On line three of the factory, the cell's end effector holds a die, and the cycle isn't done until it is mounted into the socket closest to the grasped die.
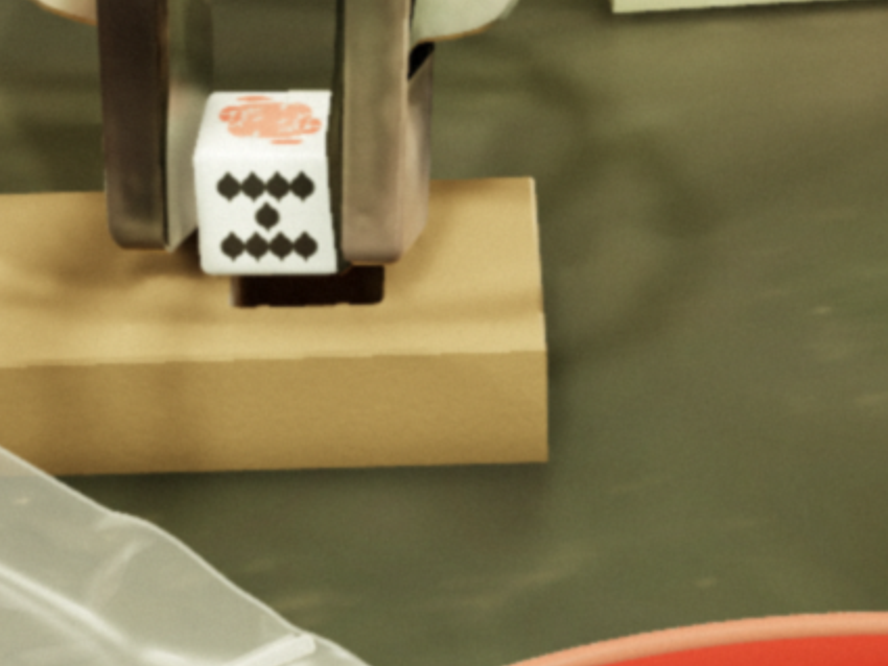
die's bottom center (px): (277, 243)
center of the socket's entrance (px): (308, 268)
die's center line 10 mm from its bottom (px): (271, 166)
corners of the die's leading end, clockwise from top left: (215, 210), (350, 208), (341, 278), (200, 279)
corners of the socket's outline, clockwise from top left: (236, 235), (385, 230), (383, 304), (227, 309)
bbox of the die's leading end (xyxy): [200, 208, 350, 279]
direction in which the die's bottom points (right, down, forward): [0.06, 0.85, 0.53]

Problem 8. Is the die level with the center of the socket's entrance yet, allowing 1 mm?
yes
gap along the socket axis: 1 mm
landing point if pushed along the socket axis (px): (277, 249)

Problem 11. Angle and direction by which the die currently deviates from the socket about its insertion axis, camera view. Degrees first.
2.5° clockwise

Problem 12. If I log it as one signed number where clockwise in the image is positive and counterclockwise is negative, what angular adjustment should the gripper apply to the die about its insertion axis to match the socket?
-2.5°

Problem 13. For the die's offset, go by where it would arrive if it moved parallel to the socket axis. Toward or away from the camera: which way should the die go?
Toward the camera

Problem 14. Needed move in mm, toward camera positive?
5 mm

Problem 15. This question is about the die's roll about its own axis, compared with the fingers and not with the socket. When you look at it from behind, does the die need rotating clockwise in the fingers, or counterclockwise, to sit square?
clockwise

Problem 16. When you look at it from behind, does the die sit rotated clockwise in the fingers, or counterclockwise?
counterclockwise
